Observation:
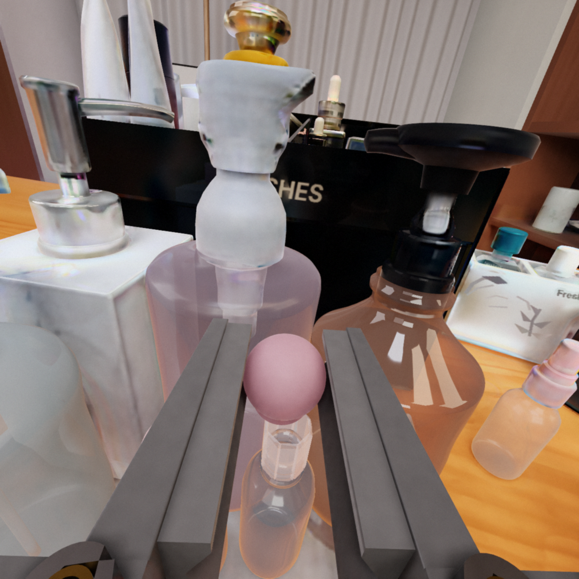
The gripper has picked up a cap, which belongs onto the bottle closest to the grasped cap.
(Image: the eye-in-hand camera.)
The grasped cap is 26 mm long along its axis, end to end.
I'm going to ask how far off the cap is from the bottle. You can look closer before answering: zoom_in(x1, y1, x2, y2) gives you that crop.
zoom_in(160, 270, 370, 480)
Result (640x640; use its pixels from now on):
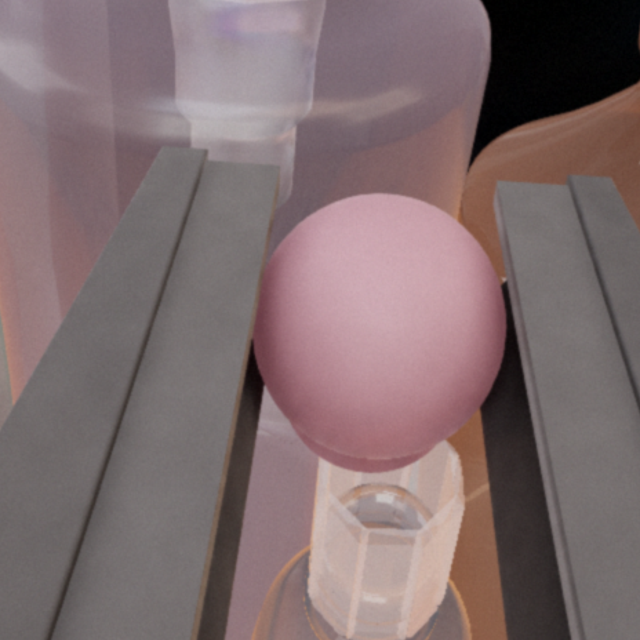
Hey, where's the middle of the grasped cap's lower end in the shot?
(370, 385)
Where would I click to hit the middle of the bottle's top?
(392, 471)
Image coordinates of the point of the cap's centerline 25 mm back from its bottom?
(390, 249)
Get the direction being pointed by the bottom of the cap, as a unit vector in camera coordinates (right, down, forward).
[-0.09, 0.75, 0.66]
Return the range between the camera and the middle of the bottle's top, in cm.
11.8 cm
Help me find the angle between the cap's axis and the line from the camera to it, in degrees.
28°
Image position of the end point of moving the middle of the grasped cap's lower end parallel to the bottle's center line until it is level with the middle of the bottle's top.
(357, 481)
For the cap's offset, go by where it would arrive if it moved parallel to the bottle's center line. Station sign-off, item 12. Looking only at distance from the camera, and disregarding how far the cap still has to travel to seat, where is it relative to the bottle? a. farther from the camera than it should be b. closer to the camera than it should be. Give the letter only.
b
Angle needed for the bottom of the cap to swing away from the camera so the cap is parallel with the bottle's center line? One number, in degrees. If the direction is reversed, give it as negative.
-13
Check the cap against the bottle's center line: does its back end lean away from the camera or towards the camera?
Towards
